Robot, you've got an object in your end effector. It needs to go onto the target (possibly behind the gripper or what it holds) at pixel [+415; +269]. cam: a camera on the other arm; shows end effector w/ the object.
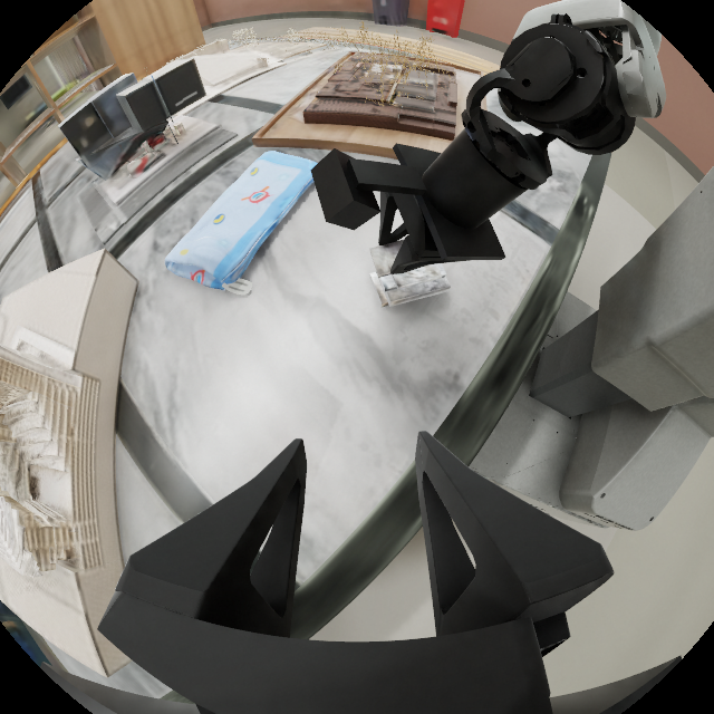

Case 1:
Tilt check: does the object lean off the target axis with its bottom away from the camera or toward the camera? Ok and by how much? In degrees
away, 15 degrees
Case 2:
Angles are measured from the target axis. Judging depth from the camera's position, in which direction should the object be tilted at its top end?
Away from the camera's position
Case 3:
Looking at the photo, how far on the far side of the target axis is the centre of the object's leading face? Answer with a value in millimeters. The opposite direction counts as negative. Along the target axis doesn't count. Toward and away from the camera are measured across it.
-12.6
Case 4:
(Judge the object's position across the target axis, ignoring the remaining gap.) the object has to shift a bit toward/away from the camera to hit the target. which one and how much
away, 12.6 mm
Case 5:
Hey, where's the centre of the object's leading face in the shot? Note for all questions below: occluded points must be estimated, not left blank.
x=392, y=259
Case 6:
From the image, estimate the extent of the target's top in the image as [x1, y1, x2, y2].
[387, 253, 442, 287]
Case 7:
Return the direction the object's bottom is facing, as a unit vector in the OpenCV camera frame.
[0.12, 0.07, 0.99]
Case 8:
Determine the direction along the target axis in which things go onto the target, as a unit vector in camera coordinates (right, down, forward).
[0.02, 0.32, 0.95]
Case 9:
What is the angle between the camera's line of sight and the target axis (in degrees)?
36 degrees
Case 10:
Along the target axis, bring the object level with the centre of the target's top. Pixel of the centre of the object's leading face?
x=390, y=274
